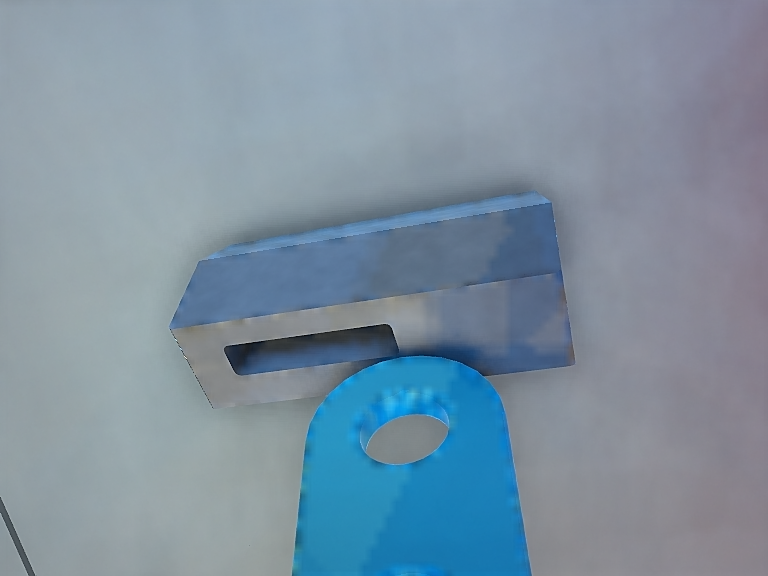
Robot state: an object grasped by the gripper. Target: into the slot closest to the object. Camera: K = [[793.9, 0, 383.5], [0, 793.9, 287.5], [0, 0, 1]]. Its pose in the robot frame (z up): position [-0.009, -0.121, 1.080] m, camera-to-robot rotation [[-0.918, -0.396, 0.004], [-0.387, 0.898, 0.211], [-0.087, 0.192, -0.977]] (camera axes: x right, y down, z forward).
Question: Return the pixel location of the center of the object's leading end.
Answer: [404, 367]
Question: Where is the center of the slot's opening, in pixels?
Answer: [310, 350]
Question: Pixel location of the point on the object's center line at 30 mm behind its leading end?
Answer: [408, 500]
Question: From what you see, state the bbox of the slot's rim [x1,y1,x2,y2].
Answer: [221, 323, 400, 376]
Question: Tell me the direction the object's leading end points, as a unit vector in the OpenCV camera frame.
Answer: [0.00, -0.62, 0.79]
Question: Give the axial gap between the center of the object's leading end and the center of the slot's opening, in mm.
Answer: 2.0 mm
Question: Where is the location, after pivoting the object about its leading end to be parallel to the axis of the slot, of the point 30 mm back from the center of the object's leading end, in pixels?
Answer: [392, 499]
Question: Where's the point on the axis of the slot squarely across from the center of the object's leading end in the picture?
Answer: [308, 357]
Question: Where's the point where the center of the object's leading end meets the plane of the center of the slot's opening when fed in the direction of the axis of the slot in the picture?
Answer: [405, 360]
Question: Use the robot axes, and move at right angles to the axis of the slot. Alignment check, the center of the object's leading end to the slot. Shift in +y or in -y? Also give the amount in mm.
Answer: +y, 5.6 mm
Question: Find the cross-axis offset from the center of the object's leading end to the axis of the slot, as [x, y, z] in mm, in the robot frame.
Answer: [17.2, 5.6, 0.6]
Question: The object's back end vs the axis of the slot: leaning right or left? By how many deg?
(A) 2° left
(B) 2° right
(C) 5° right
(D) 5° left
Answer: C
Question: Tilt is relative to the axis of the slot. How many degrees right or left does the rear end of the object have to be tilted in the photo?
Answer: 5° left.
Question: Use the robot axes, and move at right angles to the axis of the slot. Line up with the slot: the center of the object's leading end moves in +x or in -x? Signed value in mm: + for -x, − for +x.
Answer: -17.2
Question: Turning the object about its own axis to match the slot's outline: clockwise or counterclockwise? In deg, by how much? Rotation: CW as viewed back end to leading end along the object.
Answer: counterclockwise, 2°
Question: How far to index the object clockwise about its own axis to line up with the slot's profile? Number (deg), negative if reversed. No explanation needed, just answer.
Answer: -2
